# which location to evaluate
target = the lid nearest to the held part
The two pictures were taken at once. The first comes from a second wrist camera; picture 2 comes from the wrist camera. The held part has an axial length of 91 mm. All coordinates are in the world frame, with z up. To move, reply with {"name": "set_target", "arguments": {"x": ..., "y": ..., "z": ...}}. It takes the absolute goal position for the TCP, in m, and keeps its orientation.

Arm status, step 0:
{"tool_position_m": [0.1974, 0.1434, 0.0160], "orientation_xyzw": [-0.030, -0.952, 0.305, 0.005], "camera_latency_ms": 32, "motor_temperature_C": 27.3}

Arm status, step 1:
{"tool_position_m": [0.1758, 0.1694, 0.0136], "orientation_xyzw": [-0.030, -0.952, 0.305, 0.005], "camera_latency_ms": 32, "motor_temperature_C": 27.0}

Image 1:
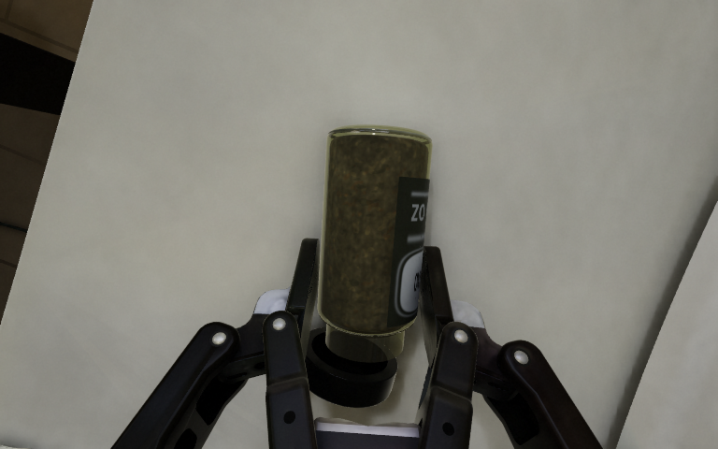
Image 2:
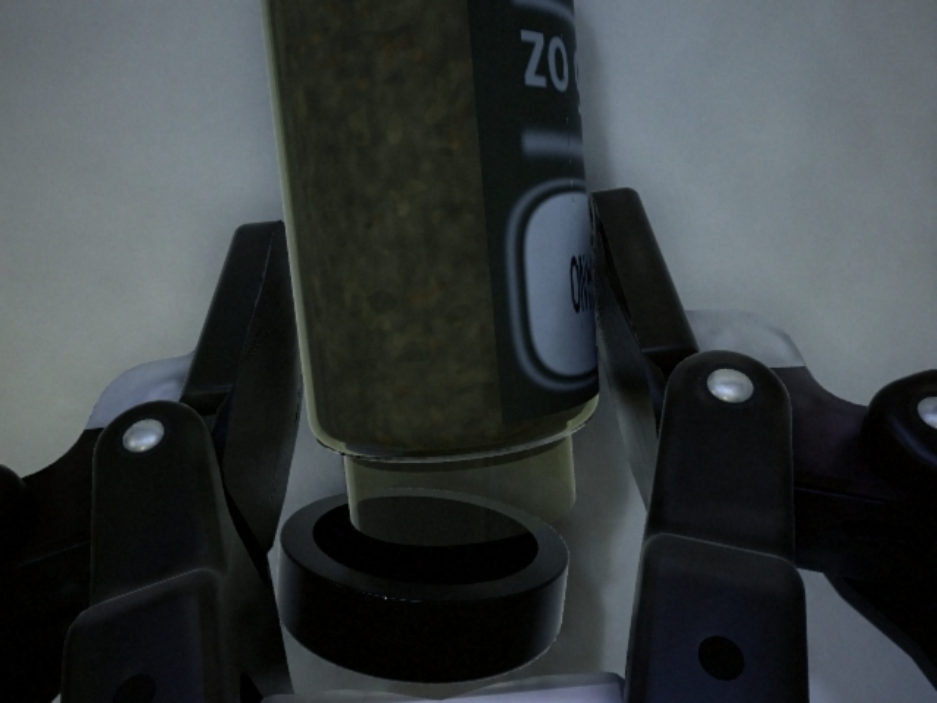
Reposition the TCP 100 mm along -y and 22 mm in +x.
{"name": "set_target", "arguments": {"x": 0.1978, "y": 0.0694, "z": 0.0136}}

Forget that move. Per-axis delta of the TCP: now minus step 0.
[-0.0216, 0.0260, -0.0024]

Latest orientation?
[-0.030, -0.952, 0.305, 0.005]
